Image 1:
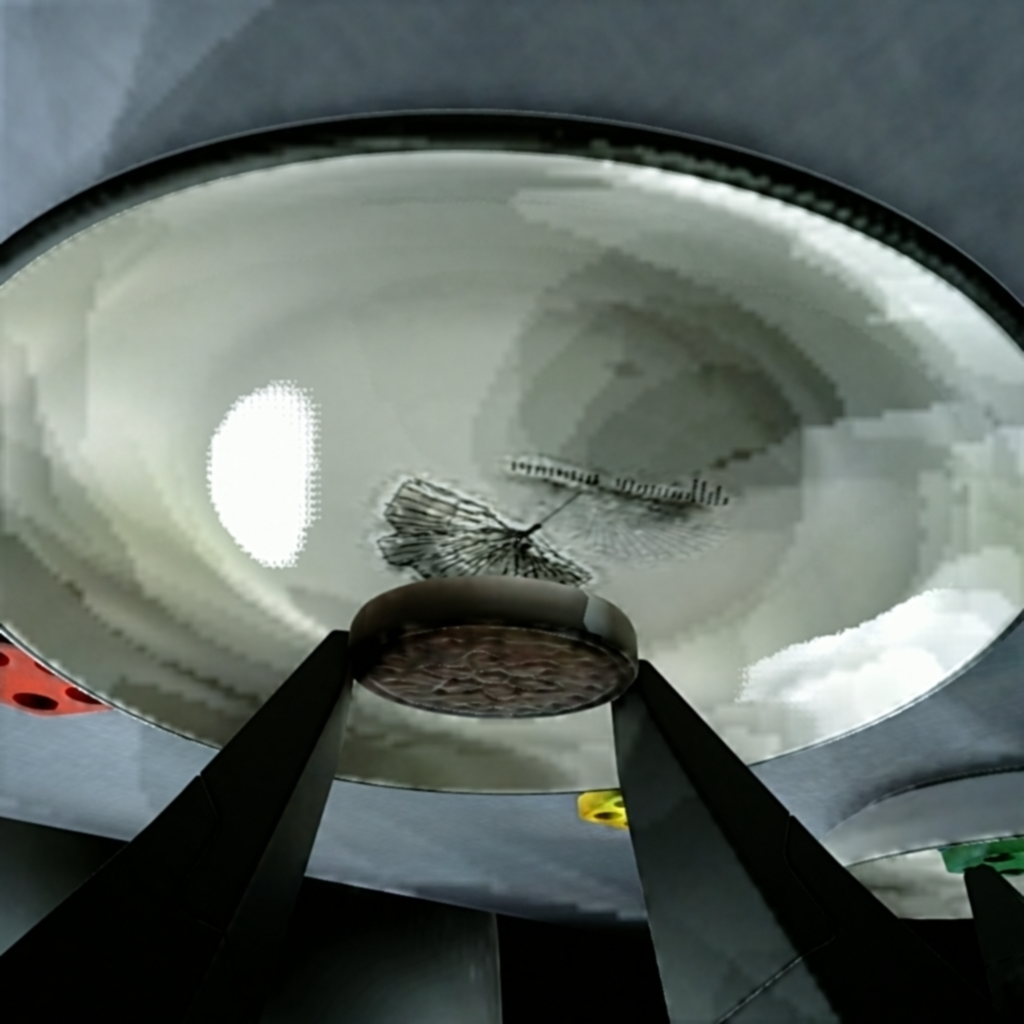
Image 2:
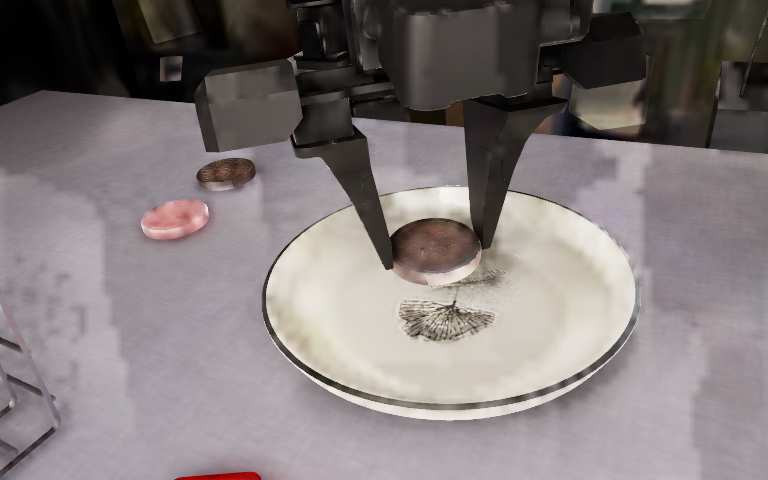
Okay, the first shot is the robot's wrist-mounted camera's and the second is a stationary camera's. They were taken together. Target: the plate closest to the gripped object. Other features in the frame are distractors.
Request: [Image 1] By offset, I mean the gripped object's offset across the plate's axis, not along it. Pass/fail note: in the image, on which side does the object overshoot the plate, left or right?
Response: Left
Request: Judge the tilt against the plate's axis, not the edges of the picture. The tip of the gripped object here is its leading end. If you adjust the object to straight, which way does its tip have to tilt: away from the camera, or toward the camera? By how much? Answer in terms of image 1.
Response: Away from the camera, 5 degrees
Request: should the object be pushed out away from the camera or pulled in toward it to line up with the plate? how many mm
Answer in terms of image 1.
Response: pushed out away from the camera, 9.5 mm
